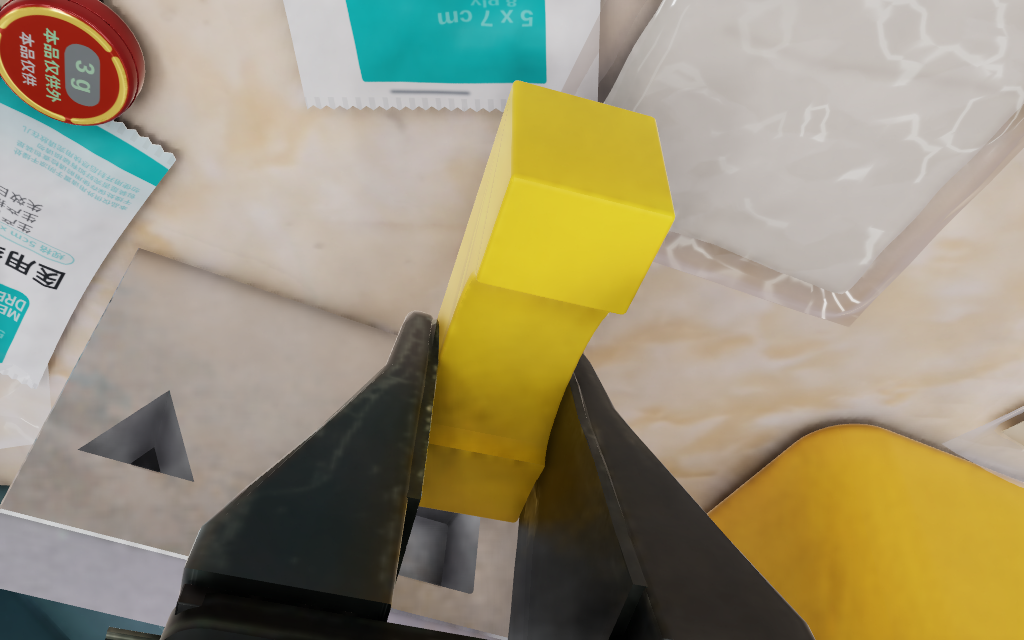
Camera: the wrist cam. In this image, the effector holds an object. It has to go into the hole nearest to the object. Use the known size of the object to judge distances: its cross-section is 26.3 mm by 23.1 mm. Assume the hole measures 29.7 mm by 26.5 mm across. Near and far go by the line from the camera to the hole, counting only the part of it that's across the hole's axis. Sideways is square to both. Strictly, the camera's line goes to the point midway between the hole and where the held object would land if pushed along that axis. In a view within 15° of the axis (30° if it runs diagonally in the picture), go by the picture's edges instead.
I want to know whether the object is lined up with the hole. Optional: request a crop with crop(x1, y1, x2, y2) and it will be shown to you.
crop(100, 10, 730, 640)
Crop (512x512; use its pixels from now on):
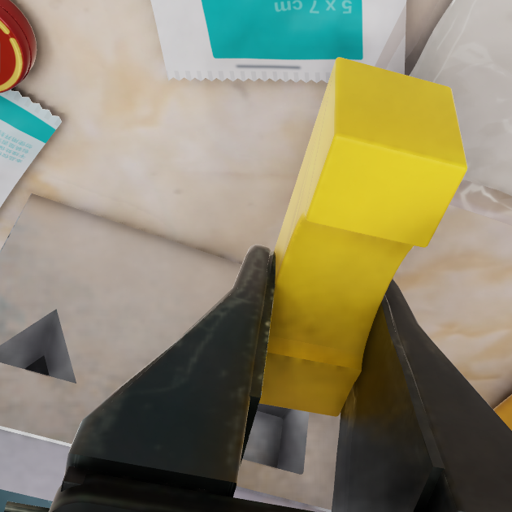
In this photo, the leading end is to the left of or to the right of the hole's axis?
Left
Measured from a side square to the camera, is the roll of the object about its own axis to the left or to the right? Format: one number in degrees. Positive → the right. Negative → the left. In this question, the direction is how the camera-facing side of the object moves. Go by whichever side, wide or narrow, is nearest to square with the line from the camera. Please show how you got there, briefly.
Across its leading end, its midline runs from [247, 356] to [338, 373]
Square to the camera, that would run from [250, 347] to [337, 383]
So it's rolled about 15° to the right
Final answer: 15
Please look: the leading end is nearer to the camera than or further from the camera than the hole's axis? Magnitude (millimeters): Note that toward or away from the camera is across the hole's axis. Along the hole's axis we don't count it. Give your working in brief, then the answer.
Leading end at [293, 365], hole at [263, 413]
Gap along the axis ≈ 27.7 mm
Pushed straight in, it lands at [255, 417]
Its miss has a component of 8.6 px nearer to the camera
Scale that way ≈ 3.12 px/mm
Offset = 8.6 / 3.12 = 2.8 mm
Final answer: Nearer, 2.8 mm
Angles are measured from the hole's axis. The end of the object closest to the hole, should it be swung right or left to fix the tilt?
It should be swung left.
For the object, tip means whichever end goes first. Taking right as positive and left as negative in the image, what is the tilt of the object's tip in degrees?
8°
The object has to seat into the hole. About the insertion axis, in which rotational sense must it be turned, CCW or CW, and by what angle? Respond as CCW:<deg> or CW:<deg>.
CW:2
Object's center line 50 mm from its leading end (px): [354, 217]
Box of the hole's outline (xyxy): [207, 355, 312, 475]
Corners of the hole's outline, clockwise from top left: [226, 355], [312, 381], [303, 475], [207, 449]
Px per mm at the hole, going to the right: 3.7
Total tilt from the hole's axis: 9°
